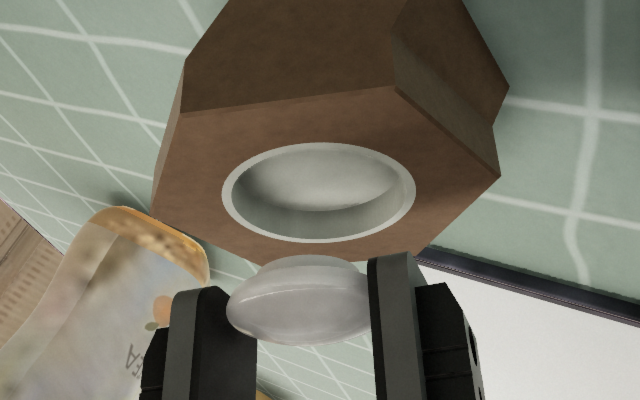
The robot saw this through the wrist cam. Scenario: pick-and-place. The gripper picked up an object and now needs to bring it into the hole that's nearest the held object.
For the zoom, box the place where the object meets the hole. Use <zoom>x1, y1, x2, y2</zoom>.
<zoom>190, 10, 570, 390</zoom>
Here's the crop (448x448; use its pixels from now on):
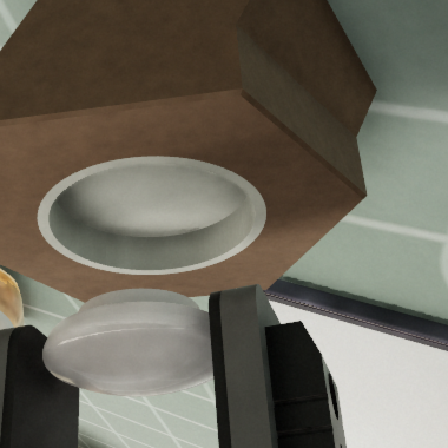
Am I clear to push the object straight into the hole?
No. Shift the object 2.4 mm right and 1.6 mm closer to the camera. Then guide it straight in.
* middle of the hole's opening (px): (152, 222)
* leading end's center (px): (139, 315)
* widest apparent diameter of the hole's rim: 206 px
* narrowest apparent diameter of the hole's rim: 106 px
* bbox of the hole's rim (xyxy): [48, 163, 254, 270]
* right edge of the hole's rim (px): (254, 220)
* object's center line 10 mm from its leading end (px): (140, 376)
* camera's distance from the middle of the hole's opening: 13.5 cm
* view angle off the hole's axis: 59 degrees
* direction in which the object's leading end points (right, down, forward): [-0.03, -0.86, 0.50]
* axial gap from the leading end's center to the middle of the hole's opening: 15.9 mm
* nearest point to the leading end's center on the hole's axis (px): (154, 310)
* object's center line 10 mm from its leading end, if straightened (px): (140, 375)
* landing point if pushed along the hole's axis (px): (137, 227)
